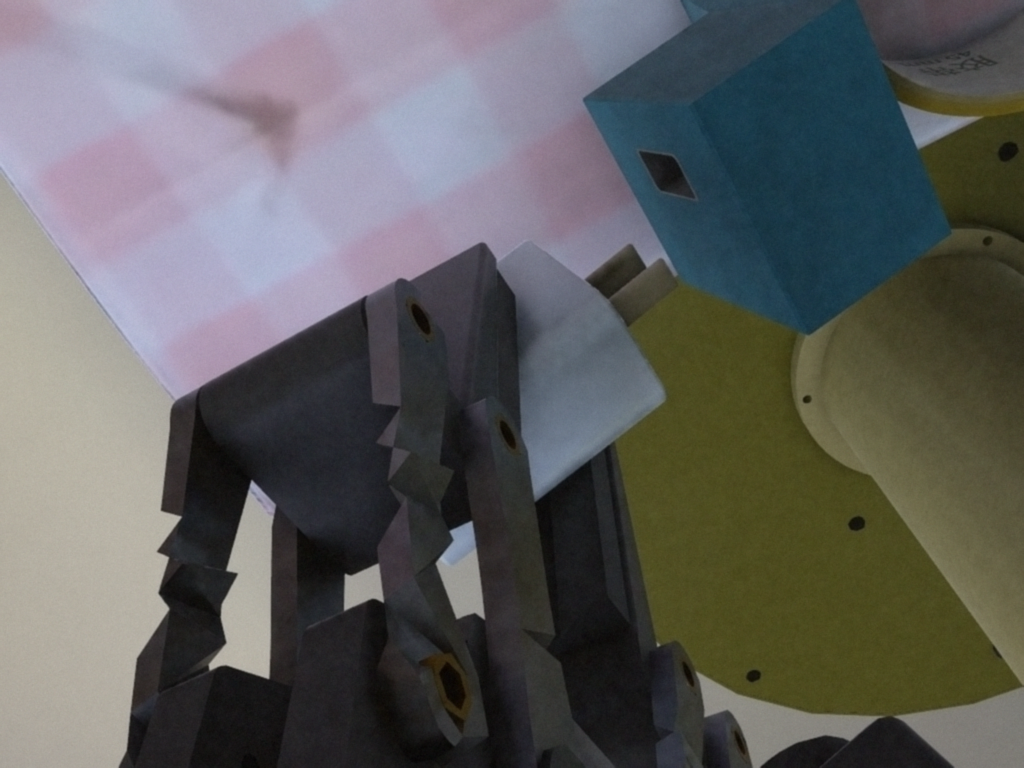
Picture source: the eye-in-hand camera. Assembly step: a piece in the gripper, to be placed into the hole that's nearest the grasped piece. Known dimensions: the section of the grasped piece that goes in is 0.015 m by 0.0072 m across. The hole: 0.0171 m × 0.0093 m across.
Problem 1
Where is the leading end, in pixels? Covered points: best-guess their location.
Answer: (655, 262)
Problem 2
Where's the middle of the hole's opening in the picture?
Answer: (666, 174)
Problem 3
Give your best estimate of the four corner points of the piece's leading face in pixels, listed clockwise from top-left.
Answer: (631, 239), (664, 257), (681, 286), (647, 267)
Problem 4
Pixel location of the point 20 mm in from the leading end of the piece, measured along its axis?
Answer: (572, 325)
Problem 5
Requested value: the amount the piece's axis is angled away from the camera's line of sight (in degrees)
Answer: 77
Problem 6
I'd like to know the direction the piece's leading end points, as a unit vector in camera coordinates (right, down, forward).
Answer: [0.80, -0.60, 0.04]
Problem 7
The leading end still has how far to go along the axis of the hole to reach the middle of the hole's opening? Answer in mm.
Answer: 11 mm
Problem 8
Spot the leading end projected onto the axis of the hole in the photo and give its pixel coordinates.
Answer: (617, 207)
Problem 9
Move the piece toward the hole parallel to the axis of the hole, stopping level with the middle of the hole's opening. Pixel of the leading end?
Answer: (704, 228)
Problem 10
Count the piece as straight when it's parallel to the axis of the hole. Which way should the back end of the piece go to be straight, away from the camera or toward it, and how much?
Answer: Toward the camera, 2 degrees.
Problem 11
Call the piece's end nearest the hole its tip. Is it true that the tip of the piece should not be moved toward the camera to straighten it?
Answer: Yes
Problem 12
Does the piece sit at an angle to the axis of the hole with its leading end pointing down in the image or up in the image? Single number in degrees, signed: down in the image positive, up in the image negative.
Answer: -2
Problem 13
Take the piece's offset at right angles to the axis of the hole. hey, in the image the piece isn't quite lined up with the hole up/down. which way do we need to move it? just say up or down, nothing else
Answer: up
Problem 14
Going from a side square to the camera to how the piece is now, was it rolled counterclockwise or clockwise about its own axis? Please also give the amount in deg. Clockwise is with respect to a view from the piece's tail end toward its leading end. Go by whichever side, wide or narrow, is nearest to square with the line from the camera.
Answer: 27° clockwise
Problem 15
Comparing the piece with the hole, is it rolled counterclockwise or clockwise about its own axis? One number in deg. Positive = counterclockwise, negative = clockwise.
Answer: -5
